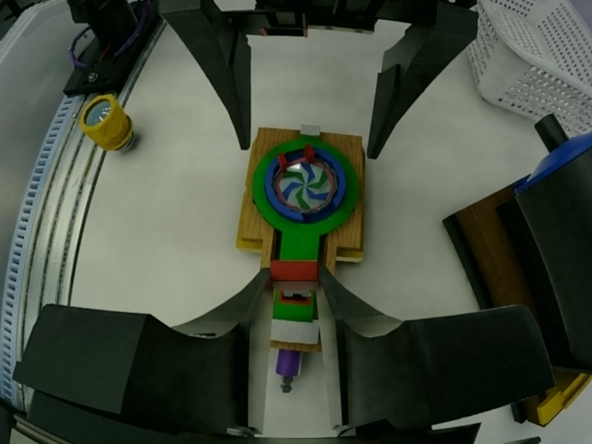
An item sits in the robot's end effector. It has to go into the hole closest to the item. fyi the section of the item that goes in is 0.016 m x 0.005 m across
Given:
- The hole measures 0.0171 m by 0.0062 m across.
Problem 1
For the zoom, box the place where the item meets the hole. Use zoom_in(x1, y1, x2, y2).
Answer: zoom_in(250, 250, 350, 350)
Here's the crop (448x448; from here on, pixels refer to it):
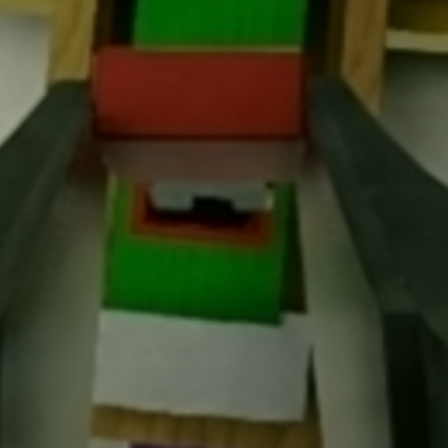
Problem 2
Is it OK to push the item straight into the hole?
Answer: No. Swing the item's upper end 9° down in the image, pivoting on its lower end. Roll it 5° clockwise, as seen from its upper end. Shift the item 1.6 mm left. Then slide it straight in.
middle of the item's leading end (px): x=213, y=196
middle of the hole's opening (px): x=202, y=206
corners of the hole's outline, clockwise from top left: x=149, y=181, x=258, y=191, x=255, y=231, x=145, y=221
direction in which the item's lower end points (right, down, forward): [0.03, 0.43, 0.90]
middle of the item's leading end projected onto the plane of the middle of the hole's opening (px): x=212, y=204
